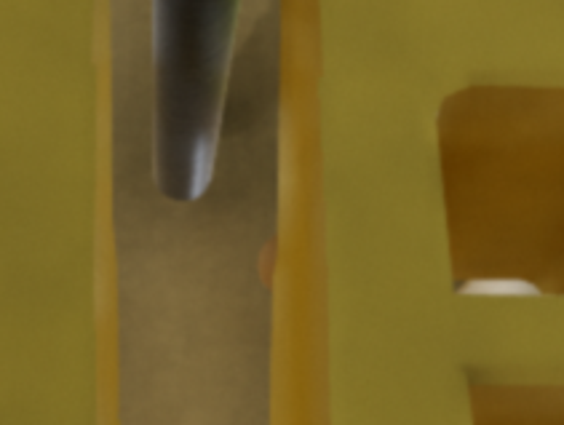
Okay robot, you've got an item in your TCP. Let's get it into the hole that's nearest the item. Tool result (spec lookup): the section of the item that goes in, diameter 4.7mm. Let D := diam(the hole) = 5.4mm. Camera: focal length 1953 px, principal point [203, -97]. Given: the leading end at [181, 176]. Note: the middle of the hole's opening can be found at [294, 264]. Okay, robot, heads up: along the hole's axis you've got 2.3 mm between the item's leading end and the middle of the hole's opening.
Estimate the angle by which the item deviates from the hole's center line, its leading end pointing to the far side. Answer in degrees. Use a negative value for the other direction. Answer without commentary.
4

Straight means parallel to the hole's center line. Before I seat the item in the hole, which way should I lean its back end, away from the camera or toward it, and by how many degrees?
Away from the camera, by 4 degrees.

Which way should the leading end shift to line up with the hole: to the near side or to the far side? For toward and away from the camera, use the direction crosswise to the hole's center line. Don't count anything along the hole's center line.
Near side

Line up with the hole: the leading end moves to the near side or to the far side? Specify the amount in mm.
Near side, 9 mm

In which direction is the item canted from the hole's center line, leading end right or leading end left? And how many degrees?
Left, 8°

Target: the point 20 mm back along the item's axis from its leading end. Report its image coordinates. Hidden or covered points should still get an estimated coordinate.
[188, 90]

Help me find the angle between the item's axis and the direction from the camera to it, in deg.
16°

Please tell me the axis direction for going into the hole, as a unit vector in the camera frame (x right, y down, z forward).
[0.12, 0.43, 0.89]

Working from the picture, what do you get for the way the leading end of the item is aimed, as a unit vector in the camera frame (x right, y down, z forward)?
[-0.03, 0.41, 0.91]

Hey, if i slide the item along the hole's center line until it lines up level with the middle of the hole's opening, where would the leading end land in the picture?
[185, 185]
